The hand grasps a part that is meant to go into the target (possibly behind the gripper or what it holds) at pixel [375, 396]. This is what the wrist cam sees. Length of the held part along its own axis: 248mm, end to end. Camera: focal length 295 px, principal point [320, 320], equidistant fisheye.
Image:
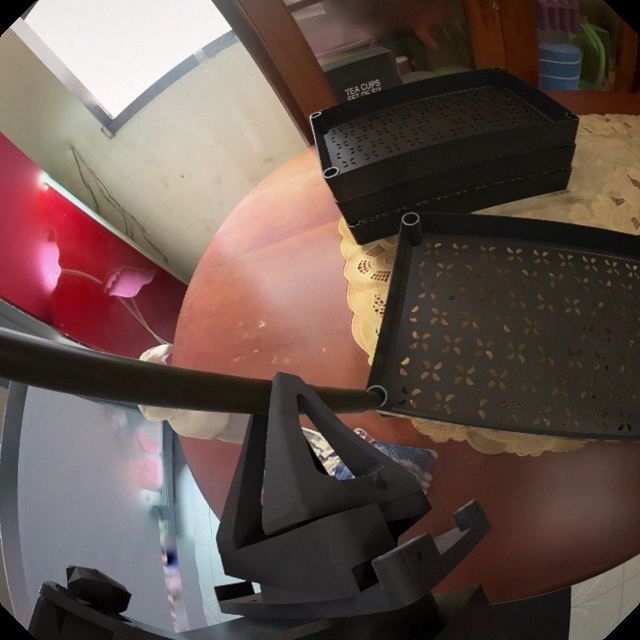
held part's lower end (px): [373, 401]
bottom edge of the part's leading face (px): [374, 411]
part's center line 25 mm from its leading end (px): [351, 401]
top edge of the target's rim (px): [375, 387]
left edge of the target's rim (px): [366, 397]
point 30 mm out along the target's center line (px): [365, 388]
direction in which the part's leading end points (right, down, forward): [0.69, 0.22, 0.69]
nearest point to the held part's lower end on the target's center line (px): [372, 394]
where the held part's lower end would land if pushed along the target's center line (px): [376, 403]
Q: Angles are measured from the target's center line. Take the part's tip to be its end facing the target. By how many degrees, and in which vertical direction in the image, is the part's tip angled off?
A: 7° up
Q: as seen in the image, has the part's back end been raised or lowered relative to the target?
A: it's been lowered.
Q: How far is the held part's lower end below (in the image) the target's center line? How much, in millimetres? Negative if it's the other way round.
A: 5.2
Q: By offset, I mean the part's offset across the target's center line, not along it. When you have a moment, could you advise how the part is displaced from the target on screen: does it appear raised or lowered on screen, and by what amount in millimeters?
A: Lowered, 5.2 mm
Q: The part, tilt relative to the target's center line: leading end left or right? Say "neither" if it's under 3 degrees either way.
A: right
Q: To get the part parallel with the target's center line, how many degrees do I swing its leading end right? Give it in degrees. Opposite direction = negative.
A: -21
